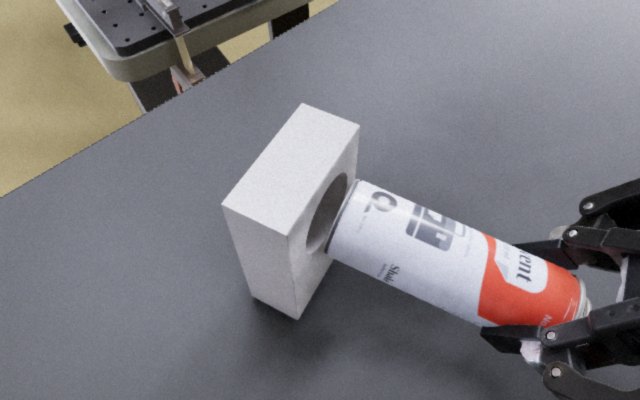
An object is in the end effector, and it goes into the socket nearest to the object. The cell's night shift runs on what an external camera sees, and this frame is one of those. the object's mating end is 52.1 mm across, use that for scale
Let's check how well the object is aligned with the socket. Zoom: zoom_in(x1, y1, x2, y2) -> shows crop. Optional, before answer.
zoom_in(210, 10, 600, 400)
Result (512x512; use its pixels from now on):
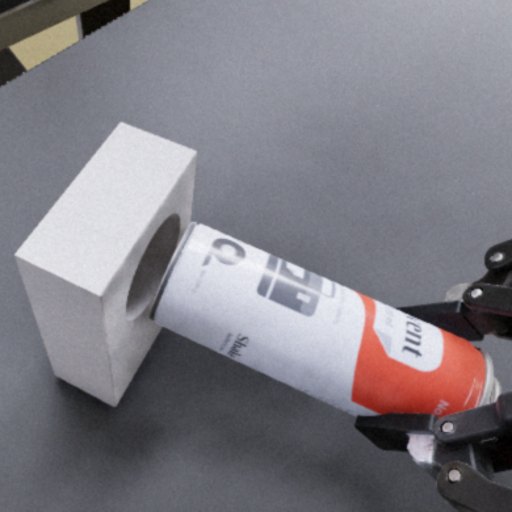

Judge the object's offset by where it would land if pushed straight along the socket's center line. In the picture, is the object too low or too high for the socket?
It's too high in the picture.

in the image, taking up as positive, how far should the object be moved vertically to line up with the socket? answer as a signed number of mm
-2.0 mm

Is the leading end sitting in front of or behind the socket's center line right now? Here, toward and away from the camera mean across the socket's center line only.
Behind

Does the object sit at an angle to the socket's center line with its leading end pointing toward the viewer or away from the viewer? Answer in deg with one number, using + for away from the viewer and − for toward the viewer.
-8

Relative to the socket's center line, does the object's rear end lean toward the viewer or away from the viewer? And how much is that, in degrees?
Away, 8°
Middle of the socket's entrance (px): (154,267)
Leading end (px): (170,269)
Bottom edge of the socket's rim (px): (130,320)
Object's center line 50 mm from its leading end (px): (267,313)
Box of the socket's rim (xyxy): [125, 213, 180, 320]
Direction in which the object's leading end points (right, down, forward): [-0.90, -0.41, 0.13]
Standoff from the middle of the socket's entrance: 4.7 mm
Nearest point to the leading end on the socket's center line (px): (163,271)
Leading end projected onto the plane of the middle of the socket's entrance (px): (161,266)
